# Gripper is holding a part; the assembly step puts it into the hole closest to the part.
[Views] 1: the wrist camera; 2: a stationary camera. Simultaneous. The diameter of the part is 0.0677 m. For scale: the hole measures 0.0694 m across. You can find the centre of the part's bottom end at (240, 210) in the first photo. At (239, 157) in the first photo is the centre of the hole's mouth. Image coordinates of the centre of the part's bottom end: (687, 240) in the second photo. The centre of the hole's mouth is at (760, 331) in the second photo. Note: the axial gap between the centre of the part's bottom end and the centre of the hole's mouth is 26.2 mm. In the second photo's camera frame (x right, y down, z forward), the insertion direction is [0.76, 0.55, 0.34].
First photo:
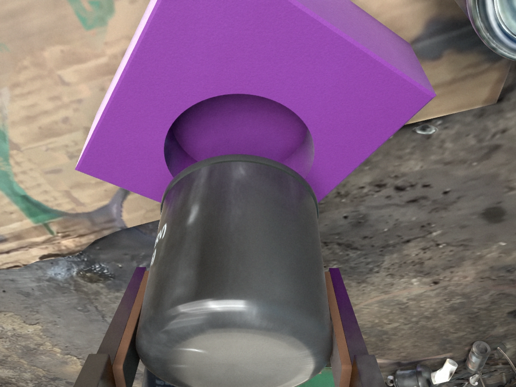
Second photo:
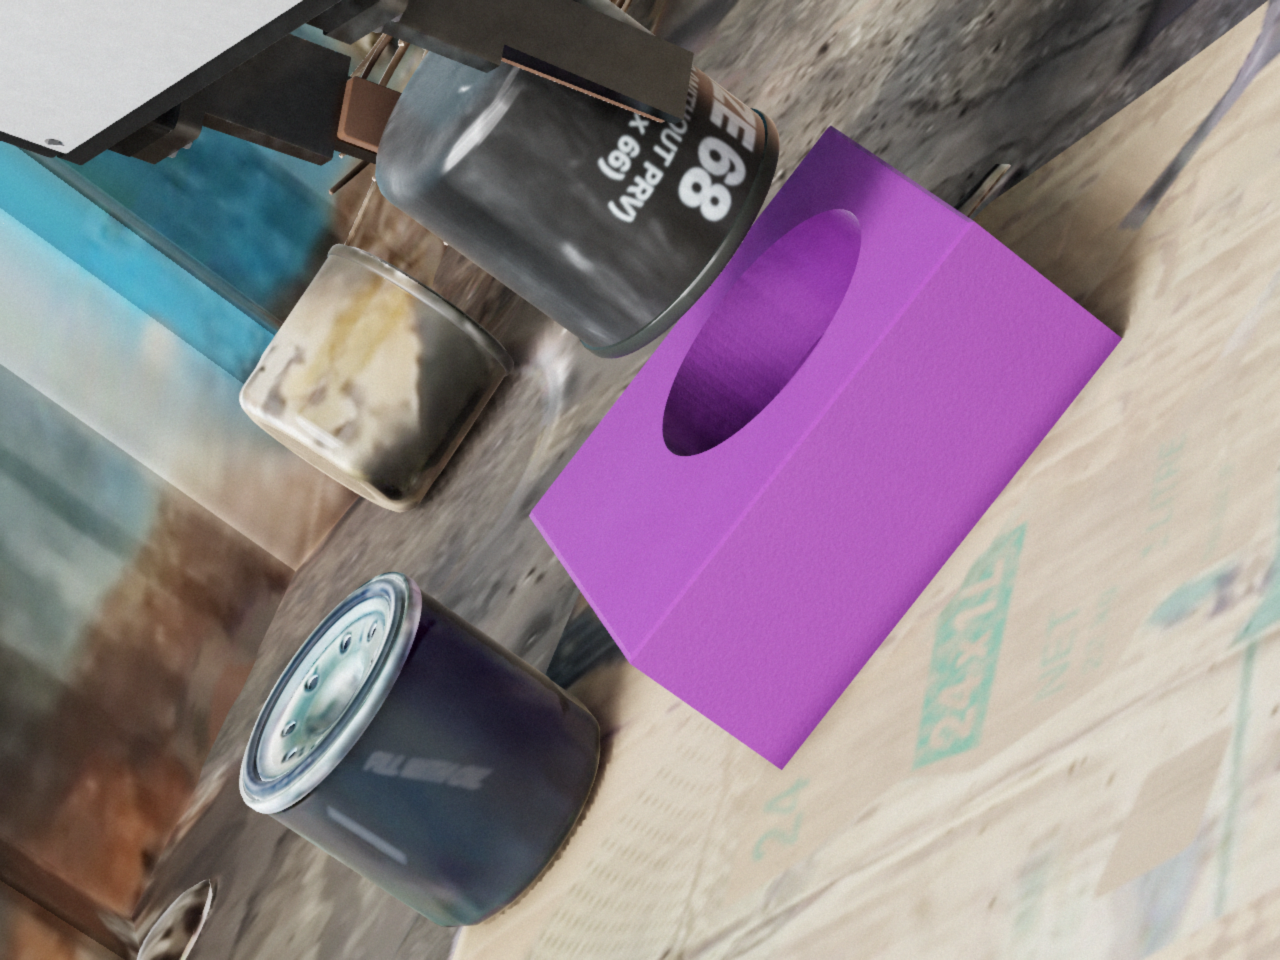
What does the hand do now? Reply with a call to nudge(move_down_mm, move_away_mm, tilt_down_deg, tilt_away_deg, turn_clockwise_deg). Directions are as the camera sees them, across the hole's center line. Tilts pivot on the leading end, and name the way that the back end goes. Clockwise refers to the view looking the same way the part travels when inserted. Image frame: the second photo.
nudge(6.6, -4.4, -1, 2, 0)
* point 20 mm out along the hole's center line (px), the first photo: (239, 188)
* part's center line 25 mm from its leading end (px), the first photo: (238, 257)
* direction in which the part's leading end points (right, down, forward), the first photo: [0.00, -0.71, 0.71]
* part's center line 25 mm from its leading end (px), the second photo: (604, 179)
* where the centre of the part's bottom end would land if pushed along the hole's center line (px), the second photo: (772, 305)
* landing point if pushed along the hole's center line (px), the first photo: (240, 169)
